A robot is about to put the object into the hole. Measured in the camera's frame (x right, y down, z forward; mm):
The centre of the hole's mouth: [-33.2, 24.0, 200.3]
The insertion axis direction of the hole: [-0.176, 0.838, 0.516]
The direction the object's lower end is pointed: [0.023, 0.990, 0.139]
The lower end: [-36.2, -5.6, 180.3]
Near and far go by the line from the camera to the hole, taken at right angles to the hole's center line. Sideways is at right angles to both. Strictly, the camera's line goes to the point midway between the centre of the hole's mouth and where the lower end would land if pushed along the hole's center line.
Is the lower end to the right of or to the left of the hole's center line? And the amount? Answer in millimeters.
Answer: 9.3 mm left
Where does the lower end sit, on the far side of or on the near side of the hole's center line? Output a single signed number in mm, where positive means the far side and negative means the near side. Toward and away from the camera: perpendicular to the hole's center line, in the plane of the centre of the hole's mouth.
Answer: -0.6
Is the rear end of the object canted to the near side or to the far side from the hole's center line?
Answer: Far side
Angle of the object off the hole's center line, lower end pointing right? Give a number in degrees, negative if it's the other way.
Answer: +8
